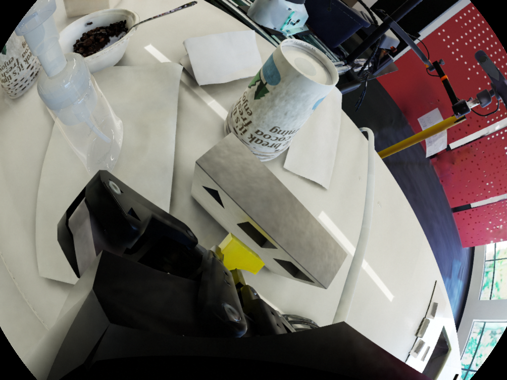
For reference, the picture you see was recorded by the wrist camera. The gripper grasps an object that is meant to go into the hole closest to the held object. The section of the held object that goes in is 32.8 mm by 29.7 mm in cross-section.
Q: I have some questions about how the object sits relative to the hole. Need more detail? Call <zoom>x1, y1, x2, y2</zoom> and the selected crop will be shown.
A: <zoom>190, 190, 290, 290</zoom>
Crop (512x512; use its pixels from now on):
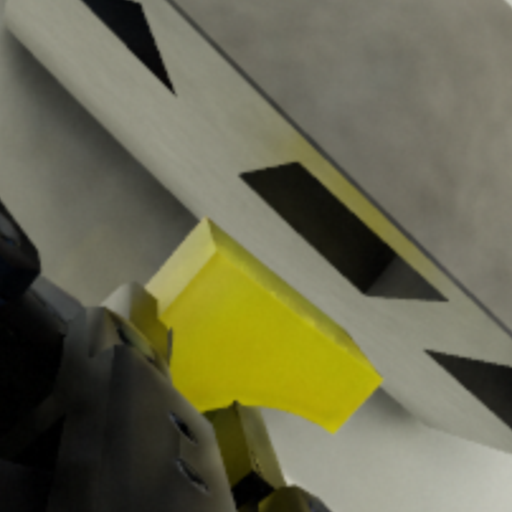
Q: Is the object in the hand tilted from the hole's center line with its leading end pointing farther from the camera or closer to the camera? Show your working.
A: If it were straight, the object would be seen about 80° from end-on
It's seen about 96° from end-on
Its back end leans 96 - 80 = 16° farther from the camera, so its leading end points closer to the camera
Answer: Closer
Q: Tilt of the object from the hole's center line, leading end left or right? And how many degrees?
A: 0 deg
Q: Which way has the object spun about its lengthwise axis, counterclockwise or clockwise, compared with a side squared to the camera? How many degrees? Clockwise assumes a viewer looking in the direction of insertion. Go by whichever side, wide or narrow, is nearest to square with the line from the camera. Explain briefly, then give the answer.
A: Across its leading end, its midline runs from (212, 226) to (364, 349)
Square to the camera, that would run from (213, 224) to (366, 354)
So it's rolled about 13° clockwise
Answer: Clockwise, 13 deg
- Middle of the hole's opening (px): (335, 235)
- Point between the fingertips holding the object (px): (135, 397)
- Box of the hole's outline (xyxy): [236, 156, 452, 303]
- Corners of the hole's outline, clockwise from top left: (236, 174), (298, 156), (452, 303), (364, 296)
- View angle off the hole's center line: 76 deg
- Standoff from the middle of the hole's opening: 11.4 mm
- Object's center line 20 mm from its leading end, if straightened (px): (199, 391)
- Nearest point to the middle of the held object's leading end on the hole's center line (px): (287, 291)
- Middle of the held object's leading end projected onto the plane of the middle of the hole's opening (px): (338, 233)
